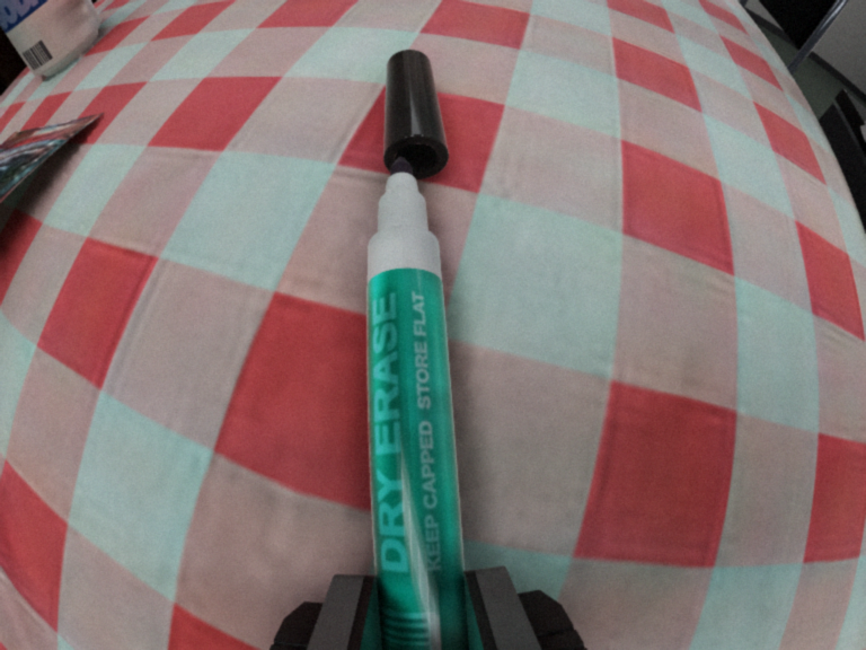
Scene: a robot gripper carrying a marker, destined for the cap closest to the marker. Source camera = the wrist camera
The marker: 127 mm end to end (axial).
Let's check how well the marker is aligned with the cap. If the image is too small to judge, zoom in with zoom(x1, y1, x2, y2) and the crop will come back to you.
zoom(330, 110, 480, 260)
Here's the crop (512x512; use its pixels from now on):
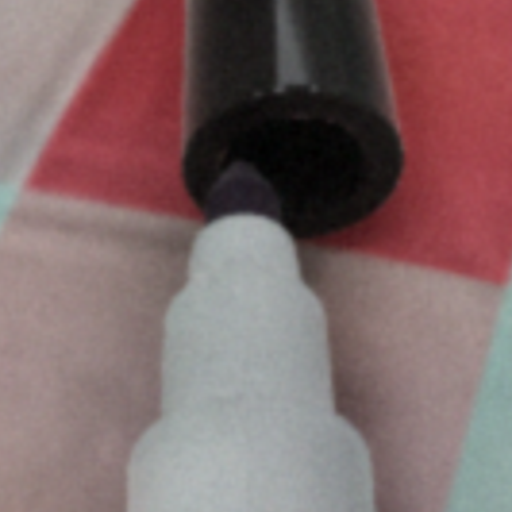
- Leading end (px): x=241, y=166
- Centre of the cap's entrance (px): x=293, y=171
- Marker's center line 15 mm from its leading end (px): x=245, y=321
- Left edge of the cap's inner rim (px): x=218, y=176
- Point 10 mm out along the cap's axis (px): x=301, y=273
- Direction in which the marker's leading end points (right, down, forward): [-0.06, -0.92, 0.38]
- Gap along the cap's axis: 1.0 mm
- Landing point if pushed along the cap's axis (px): x=240, y=157
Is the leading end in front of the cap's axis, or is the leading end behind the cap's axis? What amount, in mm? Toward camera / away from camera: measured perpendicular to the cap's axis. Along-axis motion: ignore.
In front, 1.9 mm
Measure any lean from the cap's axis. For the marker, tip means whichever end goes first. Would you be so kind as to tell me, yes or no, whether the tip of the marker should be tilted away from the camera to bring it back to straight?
No
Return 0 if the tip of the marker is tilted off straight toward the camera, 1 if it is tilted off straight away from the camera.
1
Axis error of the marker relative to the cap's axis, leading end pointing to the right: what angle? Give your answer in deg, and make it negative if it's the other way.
+1
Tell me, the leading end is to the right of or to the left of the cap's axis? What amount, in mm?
Left, 3.7 mm
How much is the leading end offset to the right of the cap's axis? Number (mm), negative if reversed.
-3.7
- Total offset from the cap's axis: 4.2 mm
